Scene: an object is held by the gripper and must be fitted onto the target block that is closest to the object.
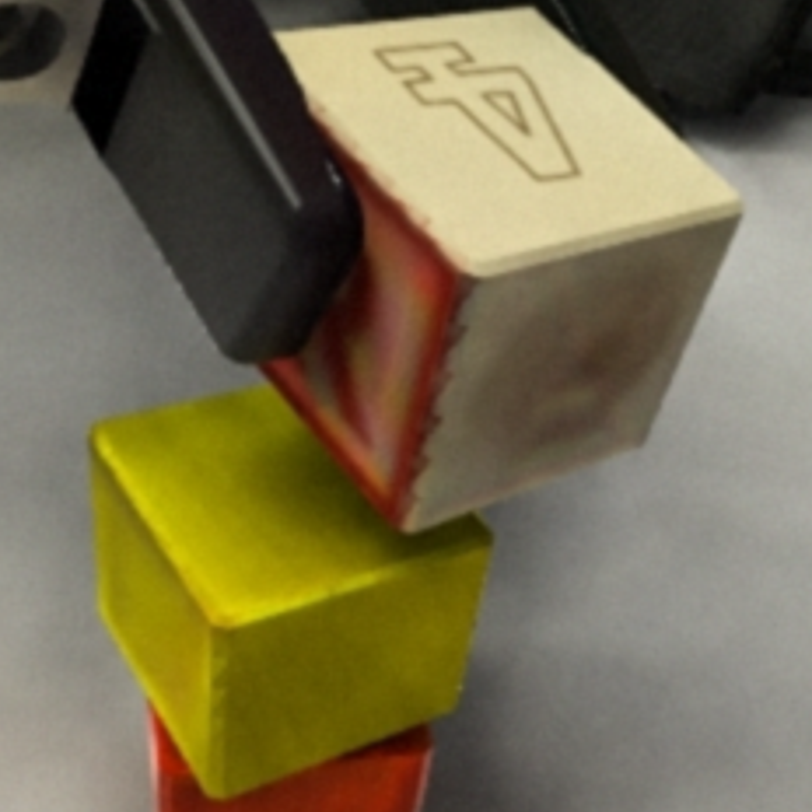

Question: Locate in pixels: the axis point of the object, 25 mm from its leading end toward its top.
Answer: x=499, y=159

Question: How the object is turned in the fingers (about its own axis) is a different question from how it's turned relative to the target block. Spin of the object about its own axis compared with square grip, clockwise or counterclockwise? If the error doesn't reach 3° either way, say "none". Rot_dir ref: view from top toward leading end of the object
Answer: none

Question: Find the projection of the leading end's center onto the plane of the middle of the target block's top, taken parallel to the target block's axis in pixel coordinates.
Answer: x=420, y=498

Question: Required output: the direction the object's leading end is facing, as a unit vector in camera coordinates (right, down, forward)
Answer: [-0.33, 0.61, 0.72]

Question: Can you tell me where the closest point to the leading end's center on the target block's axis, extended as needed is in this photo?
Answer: x=303, y=362

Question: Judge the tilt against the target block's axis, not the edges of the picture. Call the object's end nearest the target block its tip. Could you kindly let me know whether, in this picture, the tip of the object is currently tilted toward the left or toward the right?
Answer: The tip is tilted toward the left.

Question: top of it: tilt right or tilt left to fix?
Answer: left

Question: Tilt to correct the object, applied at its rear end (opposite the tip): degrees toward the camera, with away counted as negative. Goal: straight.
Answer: -3.9°

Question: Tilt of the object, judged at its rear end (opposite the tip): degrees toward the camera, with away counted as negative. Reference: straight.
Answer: 3.9°

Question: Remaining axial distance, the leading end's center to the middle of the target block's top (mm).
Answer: 14 mm

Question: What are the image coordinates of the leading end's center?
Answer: x=438, y=386

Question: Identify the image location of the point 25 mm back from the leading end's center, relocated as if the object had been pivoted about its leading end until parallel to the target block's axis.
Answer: x=477, y=143

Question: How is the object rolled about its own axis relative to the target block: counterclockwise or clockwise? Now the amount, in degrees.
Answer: Counterclockwise, 6.4°

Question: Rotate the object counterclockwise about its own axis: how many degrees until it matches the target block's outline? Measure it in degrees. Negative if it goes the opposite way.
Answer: -6.4

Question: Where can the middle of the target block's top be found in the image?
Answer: x=295, y=478

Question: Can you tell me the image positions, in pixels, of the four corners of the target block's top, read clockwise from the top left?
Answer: x=80, y=416, x=358, y=359, x=504, y=538, x=216, y=627
